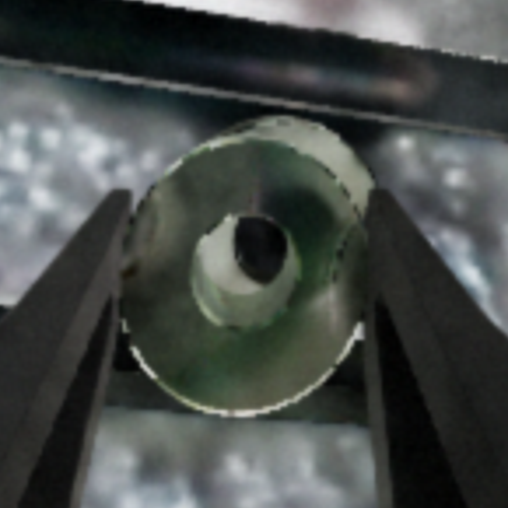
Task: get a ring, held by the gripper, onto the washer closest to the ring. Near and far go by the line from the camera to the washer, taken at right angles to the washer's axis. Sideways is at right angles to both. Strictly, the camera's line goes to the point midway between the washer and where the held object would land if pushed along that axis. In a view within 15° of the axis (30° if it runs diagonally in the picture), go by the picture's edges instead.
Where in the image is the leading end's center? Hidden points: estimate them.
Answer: (244, 246)
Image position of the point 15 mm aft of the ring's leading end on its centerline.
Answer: (245, 263)
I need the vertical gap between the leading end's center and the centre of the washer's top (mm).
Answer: 8.8
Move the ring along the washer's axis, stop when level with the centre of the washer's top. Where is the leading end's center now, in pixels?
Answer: (240, 231)
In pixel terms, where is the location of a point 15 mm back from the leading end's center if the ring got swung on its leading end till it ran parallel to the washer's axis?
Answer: (252, 277)
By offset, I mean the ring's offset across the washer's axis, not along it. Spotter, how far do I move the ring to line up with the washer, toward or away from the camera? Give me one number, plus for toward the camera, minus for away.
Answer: -4.5 mm
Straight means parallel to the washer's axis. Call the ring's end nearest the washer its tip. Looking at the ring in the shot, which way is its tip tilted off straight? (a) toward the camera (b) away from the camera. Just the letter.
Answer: b
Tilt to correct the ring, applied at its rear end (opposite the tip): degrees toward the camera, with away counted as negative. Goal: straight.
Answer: -10°
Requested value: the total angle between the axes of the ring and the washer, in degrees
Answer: 10
